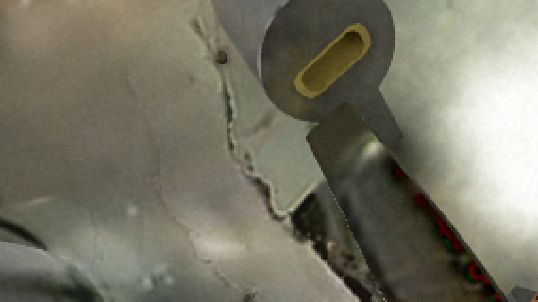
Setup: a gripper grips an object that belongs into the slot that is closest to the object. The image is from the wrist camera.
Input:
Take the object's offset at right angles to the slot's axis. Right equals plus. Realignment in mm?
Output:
16 mm
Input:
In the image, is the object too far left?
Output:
Yes
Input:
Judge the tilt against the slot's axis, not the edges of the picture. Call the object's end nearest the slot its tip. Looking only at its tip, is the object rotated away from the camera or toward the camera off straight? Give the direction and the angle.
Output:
Away from the camera, 5.7°
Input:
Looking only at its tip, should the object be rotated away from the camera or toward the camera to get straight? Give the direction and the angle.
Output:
Toward the camera, 5.7°
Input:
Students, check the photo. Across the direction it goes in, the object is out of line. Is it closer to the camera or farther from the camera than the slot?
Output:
Farther
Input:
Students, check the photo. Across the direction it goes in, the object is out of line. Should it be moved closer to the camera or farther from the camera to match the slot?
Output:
Closer
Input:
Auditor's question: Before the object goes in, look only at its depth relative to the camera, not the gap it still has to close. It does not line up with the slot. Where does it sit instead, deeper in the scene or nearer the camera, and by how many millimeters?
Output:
Deeper in the scene, 13 mm
